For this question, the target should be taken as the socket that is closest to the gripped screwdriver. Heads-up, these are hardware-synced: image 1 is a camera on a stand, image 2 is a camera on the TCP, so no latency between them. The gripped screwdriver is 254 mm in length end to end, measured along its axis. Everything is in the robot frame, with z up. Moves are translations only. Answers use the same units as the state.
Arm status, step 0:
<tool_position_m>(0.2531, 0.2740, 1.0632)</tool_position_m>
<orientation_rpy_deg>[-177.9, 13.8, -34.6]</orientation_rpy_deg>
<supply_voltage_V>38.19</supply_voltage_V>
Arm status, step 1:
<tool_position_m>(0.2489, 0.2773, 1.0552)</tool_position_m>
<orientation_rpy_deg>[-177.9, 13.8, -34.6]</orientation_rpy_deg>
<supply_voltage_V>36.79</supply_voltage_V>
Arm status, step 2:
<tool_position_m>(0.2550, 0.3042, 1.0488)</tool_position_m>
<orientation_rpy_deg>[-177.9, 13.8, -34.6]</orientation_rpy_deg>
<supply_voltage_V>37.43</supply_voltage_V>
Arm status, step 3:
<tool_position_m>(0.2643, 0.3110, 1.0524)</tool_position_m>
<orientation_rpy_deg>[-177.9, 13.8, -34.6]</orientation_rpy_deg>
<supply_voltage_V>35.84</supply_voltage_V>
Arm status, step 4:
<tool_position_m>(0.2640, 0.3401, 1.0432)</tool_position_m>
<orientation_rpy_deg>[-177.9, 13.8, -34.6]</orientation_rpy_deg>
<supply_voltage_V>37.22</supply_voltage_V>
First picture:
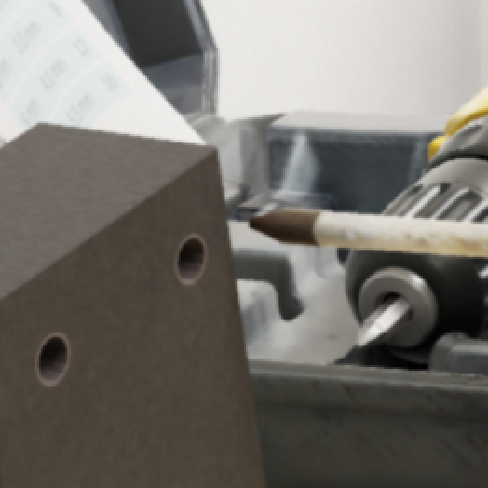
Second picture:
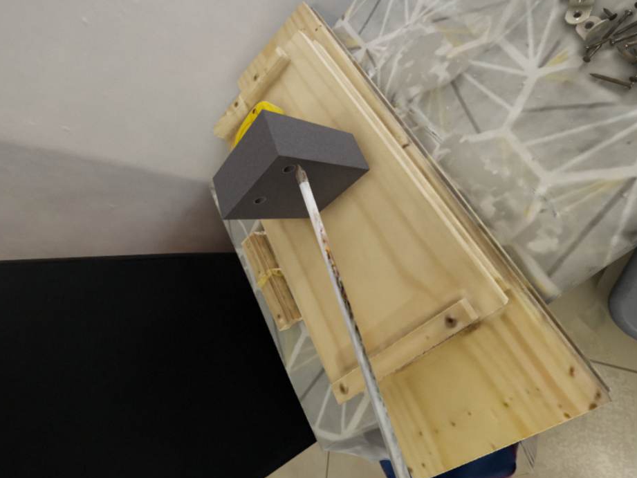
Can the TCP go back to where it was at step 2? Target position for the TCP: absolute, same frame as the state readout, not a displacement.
(0.2550, 0.3042, 1.0488)
